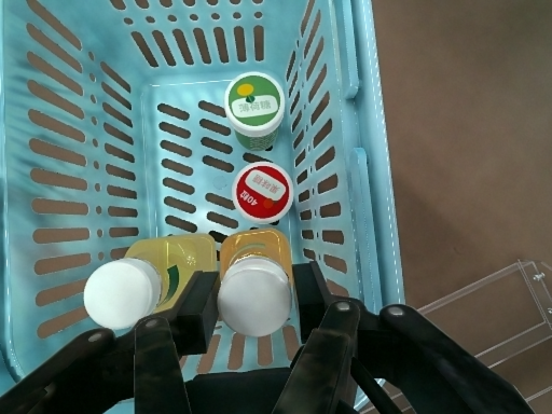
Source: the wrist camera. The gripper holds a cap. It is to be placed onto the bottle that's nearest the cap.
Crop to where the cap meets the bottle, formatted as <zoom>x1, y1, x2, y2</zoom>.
<zoom>210, 220, 340, 350</zoom>
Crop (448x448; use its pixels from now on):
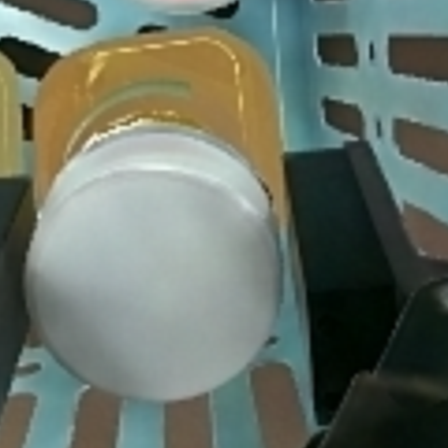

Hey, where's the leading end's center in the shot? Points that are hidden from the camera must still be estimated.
[159, 236]

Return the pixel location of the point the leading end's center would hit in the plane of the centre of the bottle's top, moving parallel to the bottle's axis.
[160, 227]

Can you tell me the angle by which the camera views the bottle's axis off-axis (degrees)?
11°

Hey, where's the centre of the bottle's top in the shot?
[152, 216]

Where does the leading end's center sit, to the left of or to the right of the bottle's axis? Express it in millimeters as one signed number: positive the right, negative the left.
+1

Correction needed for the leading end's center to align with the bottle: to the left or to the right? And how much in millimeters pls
Left, 1 mm

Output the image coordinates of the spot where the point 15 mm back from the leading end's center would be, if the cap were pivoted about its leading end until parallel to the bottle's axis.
[157, 259]

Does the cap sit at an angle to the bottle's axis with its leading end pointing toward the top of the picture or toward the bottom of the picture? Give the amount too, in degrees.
Up, 14°

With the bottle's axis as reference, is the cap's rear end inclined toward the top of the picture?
No

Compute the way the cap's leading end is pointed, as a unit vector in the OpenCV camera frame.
[-0.02, -0.17, 0.98]

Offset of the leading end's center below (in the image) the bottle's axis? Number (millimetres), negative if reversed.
+2

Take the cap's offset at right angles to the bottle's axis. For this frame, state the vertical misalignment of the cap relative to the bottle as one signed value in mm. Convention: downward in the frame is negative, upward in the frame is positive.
-2 mm

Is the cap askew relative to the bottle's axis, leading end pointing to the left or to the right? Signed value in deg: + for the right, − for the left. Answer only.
+1
